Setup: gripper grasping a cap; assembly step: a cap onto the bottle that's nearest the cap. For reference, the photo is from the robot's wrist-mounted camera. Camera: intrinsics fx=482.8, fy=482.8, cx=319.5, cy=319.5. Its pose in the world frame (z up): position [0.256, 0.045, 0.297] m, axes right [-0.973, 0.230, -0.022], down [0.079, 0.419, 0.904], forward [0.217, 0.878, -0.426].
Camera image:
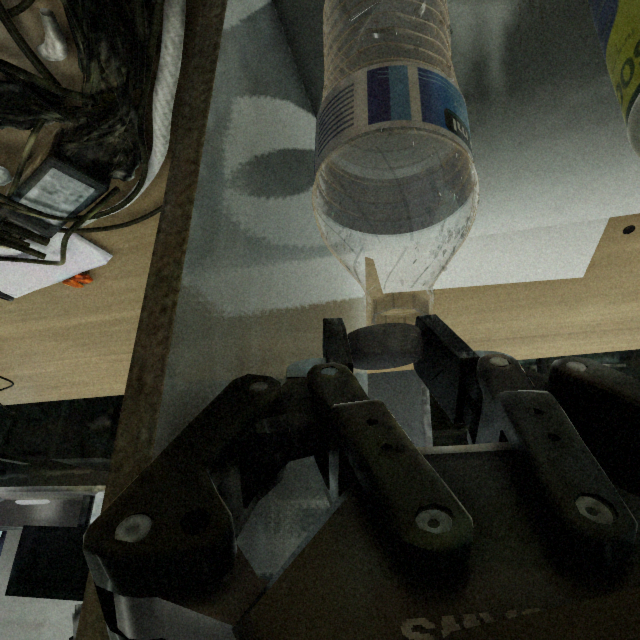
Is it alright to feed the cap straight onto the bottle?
Not yet. Tilt the cap's tail end 5° to the left and 7° toward the viewer, pivoting on its leading end. Move the cap 6.5 mm to the right and 5.5 mm away from the viewer. Then guide it straight on.
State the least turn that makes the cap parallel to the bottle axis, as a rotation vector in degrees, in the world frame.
[7, 5, 0]
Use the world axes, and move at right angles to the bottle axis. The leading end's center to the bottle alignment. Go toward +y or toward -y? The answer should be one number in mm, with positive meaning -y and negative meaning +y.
-6.1
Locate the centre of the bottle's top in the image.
x=399, y=319
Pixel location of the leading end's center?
x=381, y=335
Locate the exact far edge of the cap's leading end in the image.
x=382, y=345
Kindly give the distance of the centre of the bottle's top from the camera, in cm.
17.6 cm
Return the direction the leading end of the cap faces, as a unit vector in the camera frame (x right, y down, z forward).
[-0.08, -0.94, 0.33]
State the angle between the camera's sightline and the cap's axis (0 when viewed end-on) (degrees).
74
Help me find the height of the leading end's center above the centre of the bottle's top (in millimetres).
8.2
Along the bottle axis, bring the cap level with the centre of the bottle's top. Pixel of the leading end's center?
x=380, y=313
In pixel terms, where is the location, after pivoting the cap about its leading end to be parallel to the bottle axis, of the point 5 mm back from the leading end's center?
x=382, y=348
